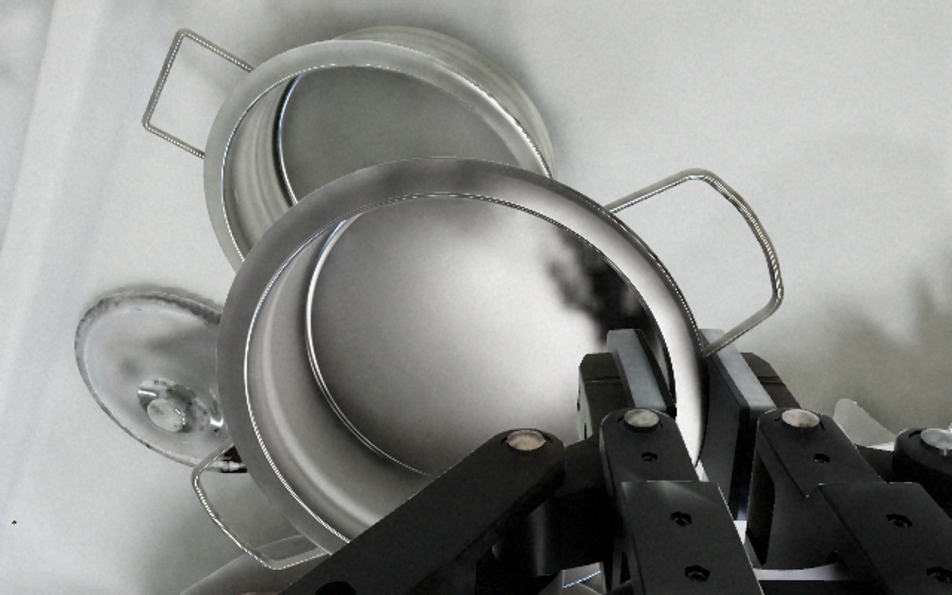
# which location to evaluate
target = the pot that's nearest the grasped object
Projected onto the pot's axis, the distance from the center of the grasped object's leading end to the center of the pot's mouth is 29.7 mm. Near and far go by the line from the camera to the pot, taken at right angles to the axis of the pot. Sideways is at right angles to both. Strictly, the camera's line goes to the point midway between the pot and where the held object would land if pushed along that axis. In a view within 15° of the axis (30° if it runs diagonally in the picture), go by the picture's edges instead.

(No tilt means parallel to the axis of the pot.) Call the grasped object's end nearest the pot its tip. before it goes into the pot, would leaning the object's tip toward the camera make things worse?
no
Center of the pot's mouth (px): (377, 228)
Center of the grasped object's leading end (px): (474, 341)
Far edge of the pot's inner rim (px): (331, 339)
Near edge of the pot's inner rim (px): (435, 86)
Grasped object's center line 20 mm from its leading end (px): (460, 381)
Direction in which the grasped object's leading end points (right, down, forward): [0.14, -0.37, 0.92]
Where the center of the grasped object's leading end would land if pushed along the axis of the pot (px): (498, 272)
